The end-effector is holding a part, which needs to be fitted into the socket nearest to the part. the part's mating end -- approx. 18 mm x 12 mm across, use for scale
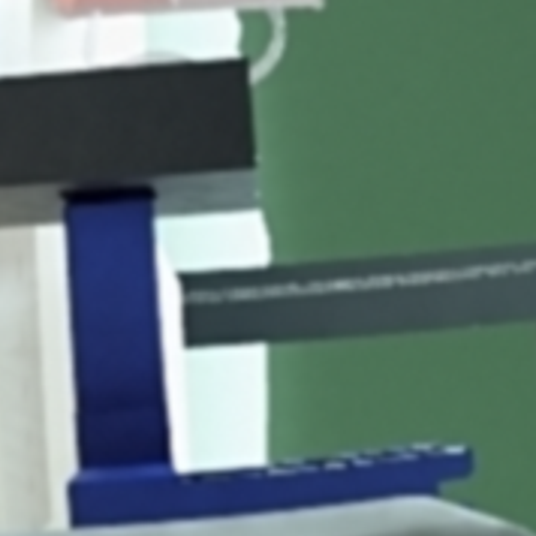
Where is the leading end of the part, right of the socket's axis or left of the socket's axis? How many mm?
0.0 mm
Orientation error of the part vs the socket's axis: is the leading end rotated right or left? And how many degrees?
1° left
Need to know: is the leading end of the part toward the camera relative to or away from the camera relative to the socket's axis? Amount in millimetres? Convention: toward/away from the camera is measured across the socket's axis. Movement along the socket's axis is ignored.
Hard to tell from this view: probably between 6.0 mm toward and 5.0 mm away. I'd look again from closer, or from another side.
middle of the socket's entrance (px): (108, 195)
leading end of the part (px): (108, 205)
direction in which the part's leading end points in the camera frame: [-0.08, -0.96, 0.26]
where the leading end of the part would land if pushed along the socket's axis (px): (108, 195)
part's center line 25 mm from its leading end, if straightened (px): (113, 328)
